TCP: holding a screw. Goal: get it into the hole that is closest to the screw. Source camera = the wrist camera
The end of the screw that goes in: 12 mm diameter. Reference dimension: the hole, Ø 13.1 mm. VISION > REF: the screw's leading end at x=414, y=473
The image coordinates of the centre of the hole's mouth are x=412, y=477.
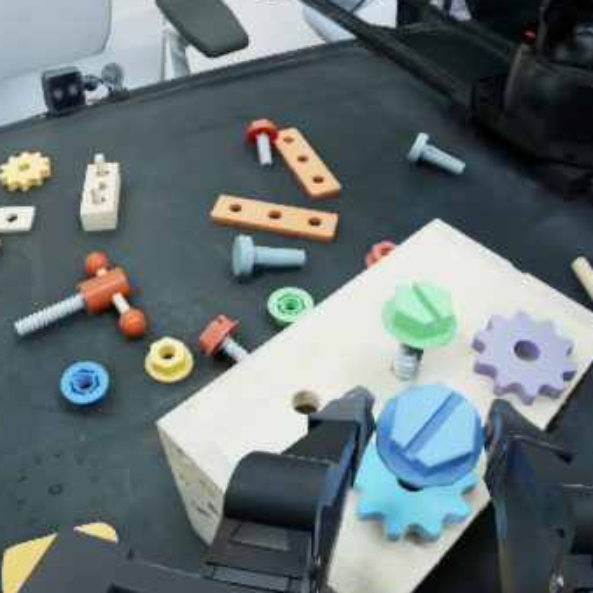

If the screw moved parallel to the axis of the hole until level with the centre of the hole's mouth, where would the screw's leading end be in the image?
x=407, y=493
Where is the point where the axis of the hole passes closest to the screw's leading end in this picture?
x=420, y=455
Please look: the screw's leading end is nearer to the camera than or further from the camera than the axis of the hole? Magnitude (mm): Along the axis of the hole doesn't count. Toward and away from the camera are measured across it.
8.2 mm nearer
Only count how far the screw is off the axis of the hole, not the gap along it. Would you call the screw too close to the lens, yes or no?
Yes
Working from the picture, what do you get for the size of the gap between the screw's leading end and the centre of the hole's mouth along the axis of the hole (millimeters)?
19.0
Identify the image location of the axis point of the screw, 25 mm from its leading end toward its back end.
x=422, y=455
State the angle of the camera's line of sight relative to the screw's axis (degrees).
15.6
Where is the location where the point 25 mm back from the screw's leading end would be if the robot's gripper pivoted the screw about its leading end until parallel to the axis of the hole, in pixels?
x=425, y=440
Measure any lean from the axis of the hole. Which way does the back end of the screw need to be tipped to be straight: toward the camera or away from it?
The back end needs to be tipped away from the camera.
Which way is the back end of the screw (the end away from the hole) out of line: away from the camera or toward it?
Toward it
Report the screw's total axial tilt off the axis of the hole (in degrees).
13.1
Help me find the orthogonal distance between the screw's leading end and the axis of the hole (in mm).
8.2
